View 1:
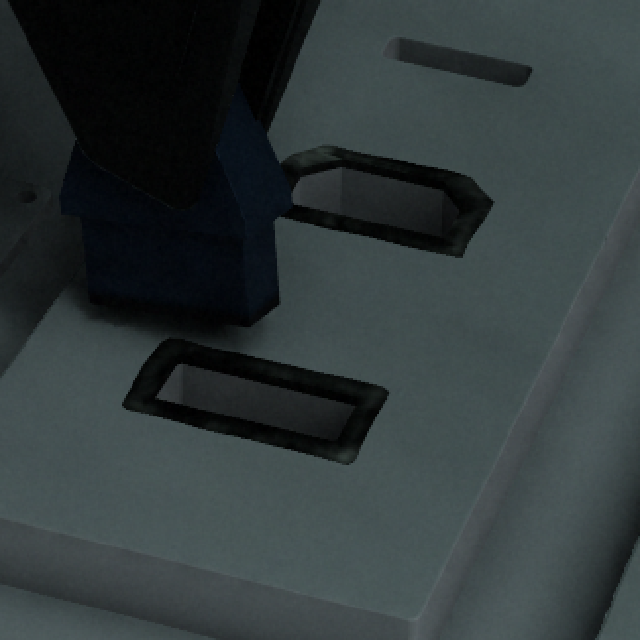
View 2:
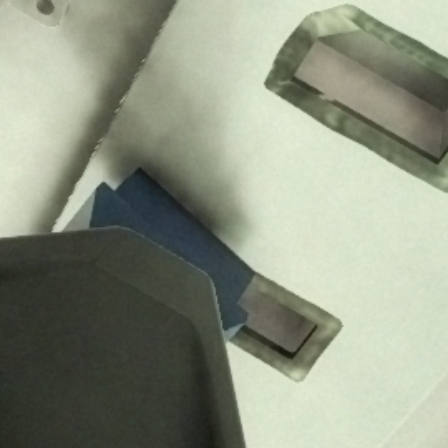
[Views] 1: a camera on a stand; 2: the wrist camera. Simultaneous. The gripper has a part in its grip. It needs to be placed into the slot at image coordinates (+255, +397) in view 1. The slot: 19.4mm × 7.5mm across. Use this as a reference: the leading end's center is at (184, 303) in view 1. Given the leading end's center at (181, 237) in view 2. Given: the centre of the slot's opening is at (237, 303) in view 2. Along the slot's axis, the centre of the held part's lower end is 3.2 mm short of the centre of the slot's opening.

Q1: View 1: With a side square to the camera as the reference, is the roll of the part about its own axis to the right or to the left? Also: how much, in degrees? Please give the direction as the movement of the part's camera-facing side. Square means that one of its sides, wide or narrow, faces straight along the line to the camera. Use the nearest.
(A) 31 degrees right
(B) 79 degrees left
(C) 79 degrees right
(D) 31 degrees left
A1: D
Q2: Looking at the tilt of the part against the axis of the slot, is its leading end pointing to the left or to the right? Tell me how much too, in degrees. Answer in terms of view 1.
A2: Right, 4 degrees
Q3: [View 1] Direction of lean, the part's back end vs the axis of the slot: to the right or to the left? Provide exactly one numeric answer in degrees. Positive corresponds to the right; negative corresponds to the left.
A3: -4
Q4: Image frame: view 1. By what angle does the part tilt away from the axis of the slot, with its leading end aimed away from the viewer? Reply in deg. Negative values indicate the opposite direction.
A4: -14
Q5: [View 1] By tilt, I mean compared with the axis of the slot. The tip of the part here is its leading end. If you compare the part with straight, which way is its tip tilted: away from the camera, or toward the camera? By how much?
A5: Toward the camera, 14 degrees
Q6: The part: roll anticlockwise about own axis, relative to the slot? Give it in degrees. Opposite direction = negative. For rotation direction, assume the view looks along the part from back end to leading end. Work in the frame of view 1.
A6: -7
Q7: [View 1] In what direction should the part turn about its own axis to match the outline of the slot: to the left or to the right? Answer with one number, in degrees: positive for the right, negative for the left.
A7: 7
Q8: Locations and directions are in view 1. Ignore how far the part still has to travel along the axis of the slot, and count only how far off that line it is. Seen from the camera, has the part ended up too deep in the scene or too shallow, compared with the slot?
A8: Too deep
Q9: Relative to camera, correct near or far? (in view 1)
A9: Near
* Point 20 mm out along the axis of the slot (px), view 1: (257, 231)
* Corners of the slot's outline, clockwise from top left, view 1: (177, 353), (361, 397), (336, 442), (148, 397)
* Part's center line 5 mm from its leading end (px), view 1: (180, 257)
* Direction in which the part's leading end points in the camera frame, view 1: [0.02, 0.91, 0.42]
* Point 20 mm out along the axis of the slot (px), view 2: (192, 434)
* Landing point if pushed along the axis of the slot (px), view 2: (189, 220)
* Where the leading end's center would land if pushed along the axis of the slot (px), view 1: (184, 329)
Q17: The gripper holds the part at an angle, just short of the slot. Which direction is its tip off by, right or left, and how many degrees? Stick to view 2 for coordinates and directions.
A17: Right, 7 degrees
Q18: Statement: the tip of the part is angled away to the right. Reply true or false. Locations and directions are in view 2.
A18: true
